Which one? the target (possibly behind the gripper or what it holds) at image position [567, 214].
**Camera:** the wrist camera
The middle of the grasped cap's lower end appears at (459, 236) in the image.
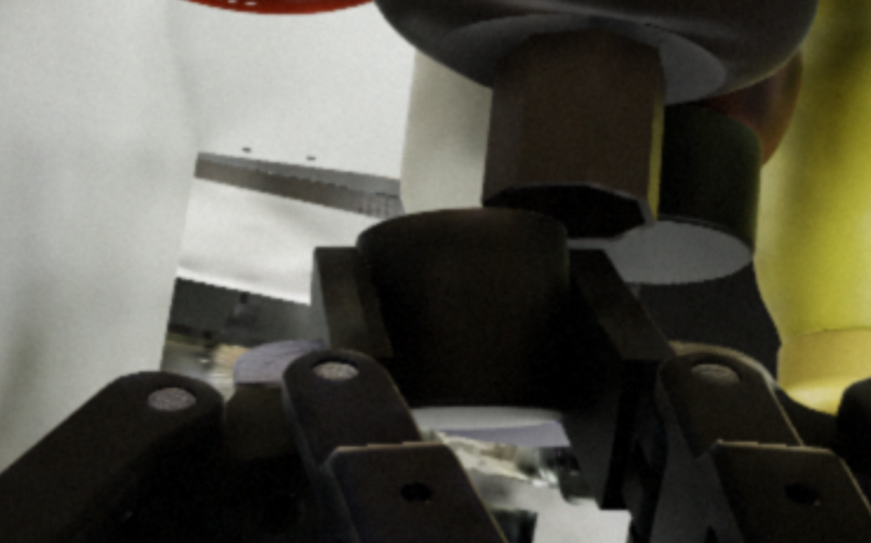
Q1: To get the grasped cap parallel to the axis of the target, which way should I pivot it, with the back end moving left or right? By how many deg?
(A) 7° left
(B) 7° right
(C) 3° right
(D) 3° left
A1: A

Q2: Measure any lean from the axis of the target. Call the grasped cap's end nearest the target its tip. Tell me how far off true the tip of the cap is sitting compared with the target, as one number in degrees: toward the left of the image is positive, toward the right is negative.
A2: 7°

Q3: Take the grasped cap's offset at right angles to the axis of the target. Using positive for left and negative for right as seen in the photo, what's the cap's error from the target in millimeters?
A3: +14.9 mm

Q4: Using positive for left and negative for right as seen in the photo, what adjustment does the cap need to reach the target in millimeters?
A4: -14.9 mm

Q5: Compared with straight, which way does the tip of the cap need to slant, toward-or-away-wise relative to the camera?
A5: Away from the camera

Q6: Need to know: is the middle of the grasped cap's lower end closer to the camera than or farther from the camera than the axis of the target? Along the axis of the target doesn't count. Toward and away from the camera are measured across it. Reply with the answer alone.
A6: closer

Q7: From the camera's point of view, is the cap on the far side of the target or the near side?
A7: The near side

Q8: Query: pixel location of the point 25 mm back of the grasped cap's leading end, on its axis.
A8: (464, 408)

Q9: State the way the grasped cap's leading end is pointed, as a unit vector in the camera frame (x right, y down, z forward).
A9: [0.01, -0.98, 0.20]

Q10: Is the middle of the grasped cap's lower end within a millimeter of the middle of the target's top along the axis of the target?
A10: no

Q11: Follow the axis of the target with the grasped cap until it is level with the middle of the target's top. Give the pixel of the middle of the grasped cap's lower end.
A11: (463, 199)

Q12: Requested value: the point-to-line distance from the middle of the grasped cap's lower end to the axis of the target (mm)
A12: 15.1 mm
